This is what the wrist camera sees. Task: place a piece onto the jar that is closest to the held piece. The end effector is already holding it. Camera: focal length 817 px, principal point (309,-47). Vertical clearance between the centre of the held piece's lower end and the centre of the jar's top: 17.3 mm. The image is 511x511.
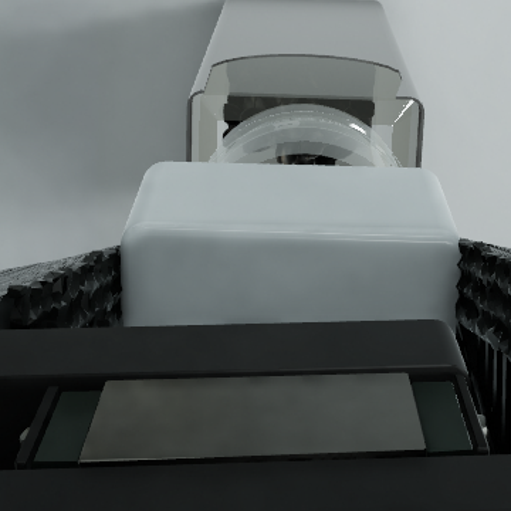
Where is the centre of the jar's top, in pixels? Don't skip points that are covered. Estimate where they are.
(302,248)

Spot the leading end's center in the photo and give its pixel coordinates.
(288,296)

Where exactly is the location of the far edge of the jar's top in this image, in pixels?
(301,351)

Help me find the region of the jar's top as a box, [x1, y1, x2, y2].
[189, 142, 414, 349]

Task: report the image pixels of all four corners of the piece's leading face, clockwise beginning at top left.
(143,160), (441,167), (421,422), (144,417)

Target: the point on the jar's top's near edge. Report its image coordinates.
(303,140)

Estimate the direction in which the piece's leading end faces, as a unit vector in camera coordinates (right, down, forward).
[-0.02, -0.21, 0.98]

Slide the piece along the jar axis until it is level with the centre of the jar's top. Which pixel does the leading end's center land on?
(289,251)

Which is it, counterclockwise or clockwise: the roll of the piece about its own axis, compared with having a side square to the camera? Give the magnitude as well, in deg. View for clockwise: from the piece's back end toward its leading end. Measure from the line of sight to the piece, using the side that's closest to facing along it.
clockwise, 1.4°

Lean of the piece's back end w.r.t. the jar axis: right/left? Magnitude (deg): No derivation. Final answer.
right, 0.6°

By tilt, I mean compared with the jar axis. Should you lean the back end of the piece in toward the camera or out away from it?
toward

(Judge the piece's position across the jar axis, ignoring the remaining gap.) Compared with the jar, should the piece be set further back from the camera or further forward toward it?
Further forward

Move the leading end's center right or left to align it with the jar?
right
